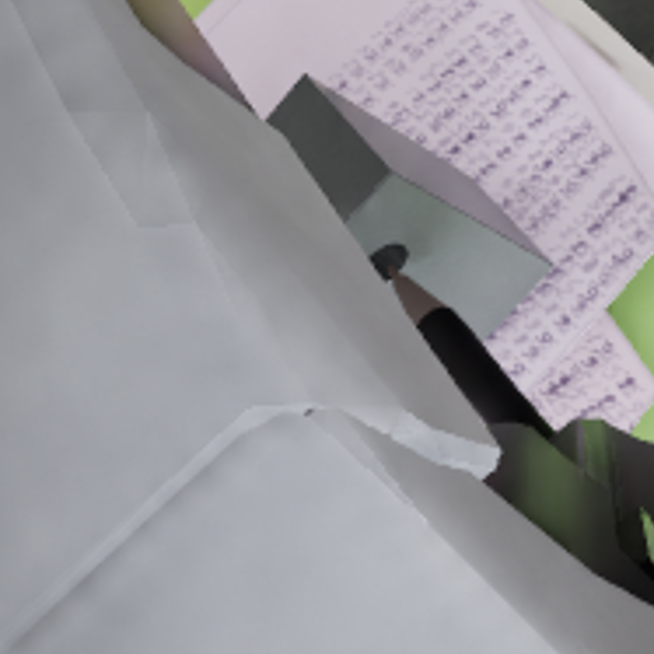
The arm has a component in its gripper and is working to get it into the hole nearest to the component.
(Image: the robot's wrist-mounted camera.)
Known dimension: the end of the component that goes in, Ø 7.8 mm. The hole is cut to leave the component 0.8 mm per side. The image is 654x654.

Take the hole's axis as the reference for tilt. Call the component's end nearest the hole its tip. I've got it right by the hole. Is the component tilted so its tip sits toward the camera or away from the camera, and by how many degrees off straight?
Tip away from the camera, 6°
